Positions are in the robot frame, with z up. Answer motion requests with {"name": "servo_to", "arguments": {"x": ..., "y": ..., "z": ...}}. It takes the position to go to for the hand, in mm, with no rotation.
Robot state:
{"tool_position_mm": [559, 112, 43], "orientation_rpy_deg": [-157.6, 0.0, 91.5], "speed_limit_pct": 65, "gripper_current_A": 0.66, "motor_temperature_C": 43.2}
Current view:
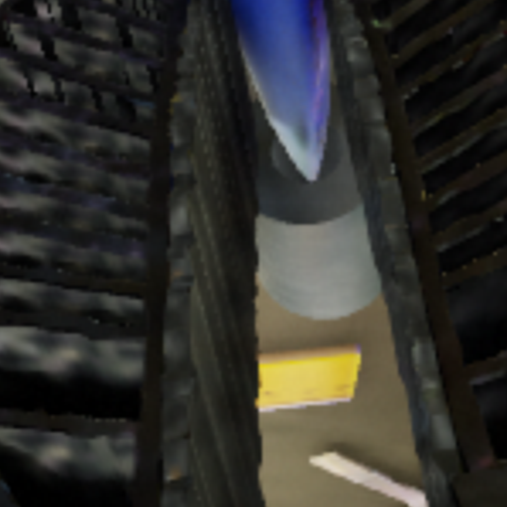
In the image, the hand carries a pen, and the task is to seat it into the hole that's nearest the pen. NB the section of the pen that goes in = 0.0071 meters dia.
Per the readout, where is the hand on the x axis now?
559
